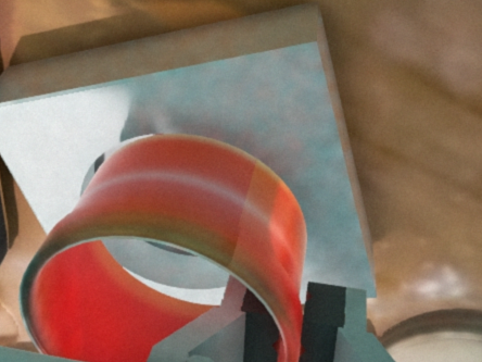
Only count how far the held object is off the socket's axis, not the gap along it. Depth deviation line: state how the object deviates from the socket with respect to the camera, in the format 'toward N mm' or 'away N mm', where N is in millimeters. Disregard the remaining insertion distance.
toward 18 mm
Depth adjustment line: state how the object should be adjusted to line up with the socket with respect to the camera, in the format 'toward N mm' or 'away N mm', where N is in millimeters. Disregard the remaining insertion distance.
away 18 mm
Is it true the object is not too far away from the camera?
Yes
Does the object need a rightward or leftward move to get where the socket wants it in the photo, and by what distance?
Leftward, 5 mm
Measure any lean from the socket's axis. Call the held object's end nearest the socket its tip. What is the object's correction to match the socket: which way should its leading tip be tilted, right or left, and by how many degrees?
Left, 5 degrees
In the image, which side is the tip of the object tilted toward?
Right
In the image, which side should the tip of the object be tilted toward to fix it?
Left
